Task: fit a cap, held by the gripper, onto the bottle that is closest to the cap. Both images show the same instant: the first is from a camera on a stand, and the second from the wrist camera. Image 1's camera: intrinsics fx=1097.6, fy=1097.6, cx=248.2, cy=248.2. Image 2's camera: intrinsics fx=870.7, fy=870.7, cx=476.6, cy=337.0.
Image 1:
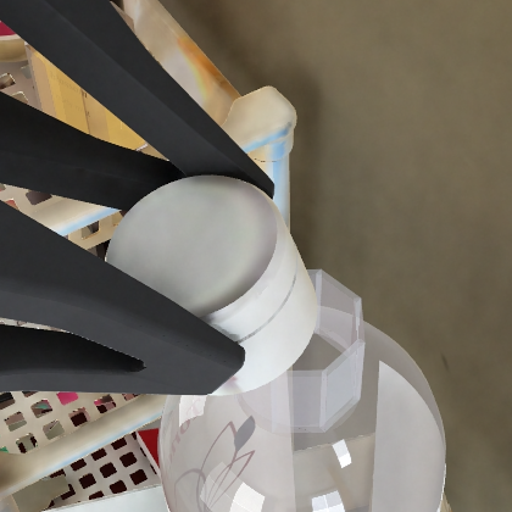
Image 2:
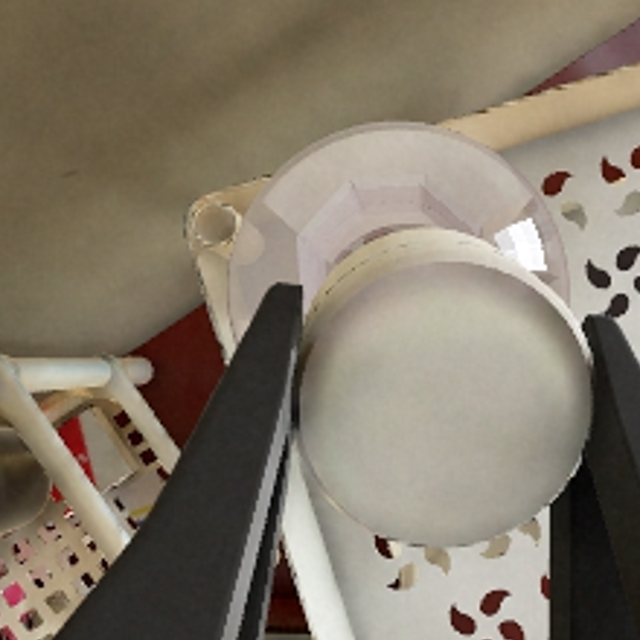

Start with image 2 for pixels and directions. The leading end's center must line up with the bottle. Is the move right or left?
Left
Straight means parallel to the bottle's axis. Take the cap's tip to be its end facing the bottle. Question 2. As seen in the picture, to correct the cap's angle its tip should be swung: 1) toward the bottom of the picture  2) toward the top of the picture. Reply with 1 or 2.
1
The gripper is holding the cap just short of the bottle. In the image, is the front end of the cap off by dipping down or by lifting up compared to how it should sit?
up
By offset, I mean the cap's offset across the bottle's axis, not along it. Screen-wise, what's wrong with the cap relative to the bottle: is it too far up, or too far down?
It's too far down on the screen.
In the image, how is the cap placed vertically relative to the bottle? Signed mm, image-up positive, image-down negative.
-11.9 mm
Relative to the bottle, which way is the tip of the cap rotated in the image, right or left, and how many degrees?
Left, 4 degrees
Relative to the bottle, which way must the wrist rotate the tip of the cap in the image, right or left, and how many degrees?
Right, 4 degrees
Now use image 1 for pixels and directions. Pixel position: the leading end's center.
[231, 317]
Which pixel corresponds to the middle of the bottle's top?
[297, 320]
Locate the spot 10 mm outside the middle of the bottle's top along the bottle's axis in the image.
[297, 288]
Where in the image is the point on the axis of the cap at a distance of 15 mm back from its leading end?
[209, 271]
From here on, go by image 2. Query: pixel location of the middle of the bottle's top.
[392, 268]
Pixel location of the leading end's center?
[428, 355]
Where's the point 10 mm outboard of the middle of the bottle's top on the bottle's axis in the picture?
[390, 258]
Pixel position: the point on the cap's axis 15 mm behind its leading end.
[438, 381]
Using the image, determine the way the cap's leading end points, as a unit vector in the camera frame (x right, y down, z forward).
[-0.13, -0.18, 0.98]
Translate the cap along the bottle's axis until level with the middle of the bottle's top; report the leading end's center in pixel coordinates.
[428, 356]
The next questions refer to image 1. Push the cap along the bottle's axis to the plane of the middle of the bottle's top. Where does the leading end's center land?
[232, 338]
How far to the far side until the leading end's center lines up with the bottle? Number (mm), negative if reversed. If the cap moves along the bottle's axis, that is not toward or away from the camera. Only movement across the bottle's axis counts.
3.9
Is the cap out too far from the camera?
No
